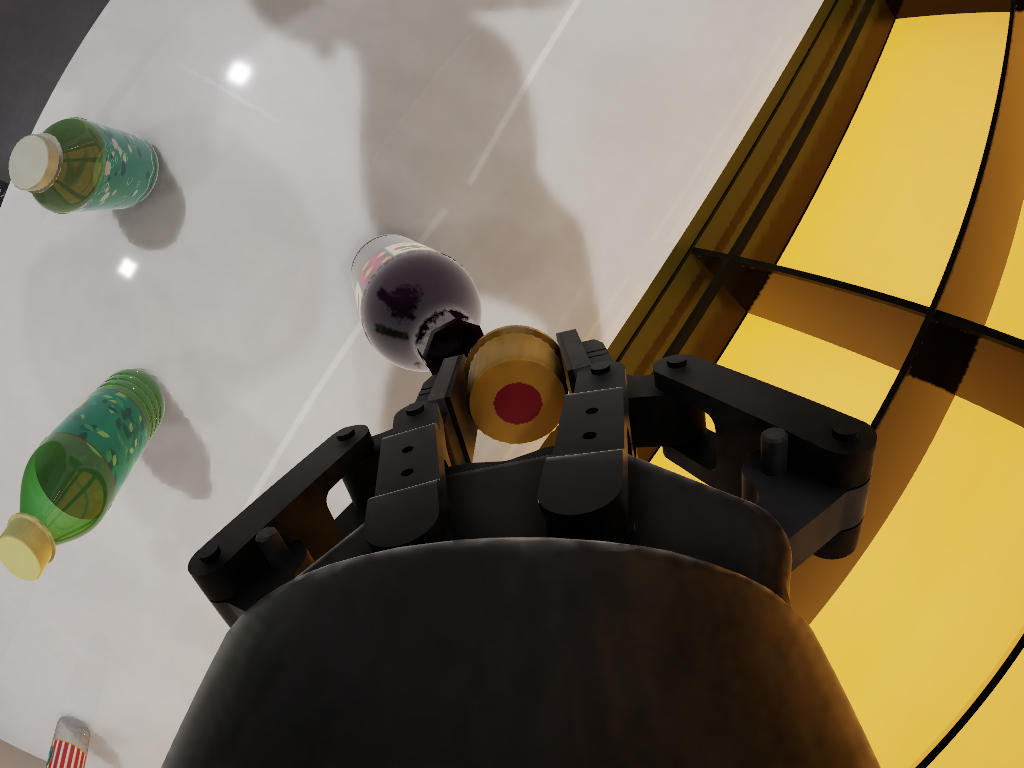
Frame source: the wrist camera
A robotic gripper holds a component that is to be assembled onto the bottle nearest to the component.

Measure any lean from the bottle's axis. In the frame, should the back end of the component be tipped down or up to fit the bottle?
up

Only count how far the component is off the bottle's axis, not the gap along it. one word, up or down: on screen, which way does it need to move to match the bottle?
down

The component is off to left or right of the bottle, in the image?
Right

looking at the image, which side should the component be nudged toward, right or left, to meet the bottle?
left

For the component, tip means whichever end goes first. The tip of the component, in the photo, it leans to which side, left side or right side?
right

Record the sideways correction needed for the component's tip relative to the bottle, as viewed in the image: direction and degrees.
Left, 18°

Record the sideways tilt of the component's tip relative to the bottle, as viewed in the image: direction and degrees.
Right, 18°
